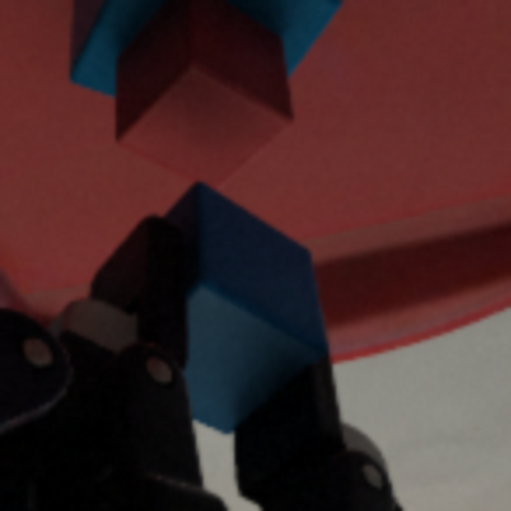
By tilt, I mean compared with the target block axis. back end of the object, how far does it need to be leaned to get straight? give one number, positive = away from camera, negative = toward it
+13°

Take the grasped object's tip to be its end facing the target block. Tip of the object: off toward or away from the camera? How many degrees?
Away, 13°
